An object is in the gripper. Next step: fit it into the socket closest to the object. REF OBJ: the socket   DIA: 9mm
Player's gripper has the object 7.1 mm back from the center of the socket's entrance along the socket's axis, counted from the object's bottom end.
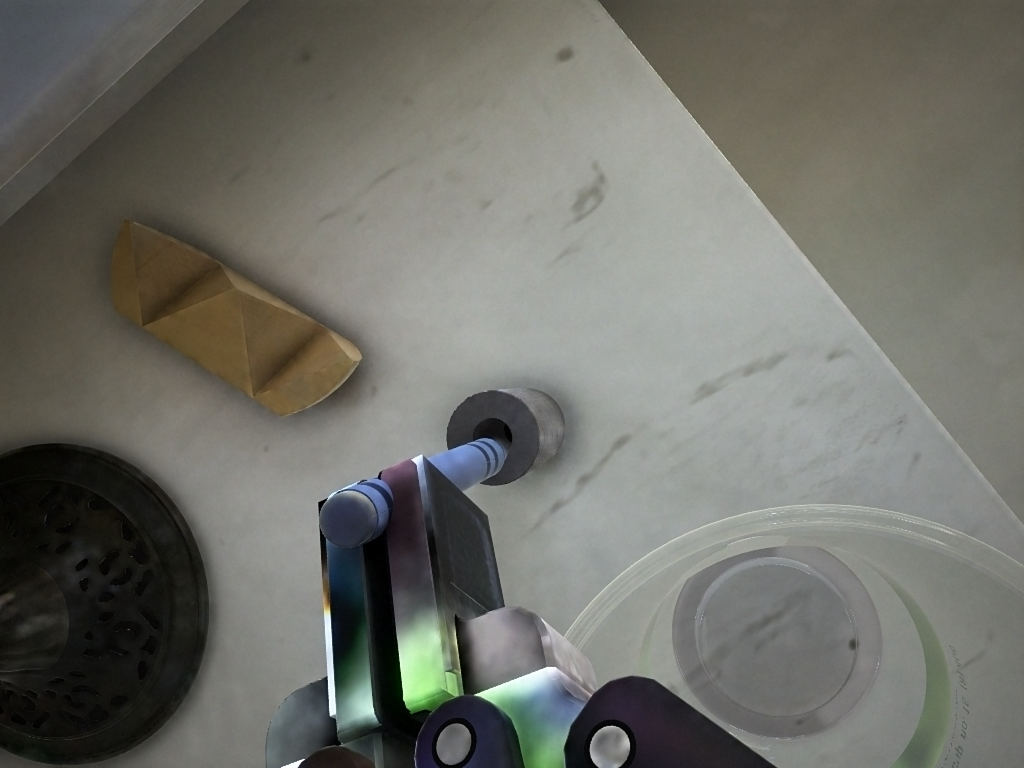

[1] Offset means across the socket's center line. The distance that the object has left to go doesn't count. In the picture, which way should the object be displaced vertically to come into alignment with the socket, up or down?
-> Up

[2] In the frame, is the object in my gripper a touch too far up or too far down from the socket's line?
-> down

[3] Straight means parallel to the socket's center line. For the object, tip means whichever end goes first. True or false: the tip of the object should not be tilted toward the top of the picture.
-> True

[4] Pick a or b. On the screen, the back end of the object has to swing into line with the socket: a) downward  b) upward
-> b

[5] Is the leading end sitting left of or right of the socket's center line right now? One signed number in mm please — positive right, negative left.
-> 3.3

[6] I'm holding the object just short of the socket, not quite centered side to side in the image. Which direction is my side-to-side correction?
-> Leftward.

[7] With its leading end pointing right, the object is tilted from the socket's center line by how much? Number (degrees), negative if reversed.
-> 4

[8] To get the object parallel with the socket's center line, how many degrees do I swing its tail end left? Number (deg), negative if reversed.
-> -4

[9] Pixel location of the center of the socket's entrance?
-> (492, 438)

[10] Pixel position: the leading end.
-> (500, 450)

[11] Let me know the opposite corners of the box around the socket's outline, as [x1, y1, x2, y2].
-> [472, 418, 512, 458]

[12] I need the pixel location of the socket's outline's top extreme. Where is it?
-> (492, 417)

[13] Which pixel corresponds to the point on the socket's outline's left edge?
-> (472, 437)

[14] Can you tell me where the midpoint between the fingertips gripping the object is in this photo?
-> (406, 502)

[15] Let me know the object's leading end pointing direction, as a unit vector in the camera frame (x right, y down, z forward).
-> [0.24, -0.04, 0.97]

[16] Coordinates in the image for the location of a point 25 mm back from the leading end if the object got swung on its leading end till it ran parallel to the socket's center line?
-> (475, 460)

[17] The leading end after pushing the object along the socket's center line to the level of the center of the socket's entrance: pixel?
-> (506, 448)

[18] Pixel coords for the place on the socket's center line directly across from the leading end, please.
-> (485, 440)

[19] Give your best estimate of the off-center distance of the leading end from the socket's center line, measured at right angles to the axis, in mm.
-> 4.0

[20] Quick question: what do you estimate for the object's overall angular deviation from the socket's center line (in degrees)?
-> 4
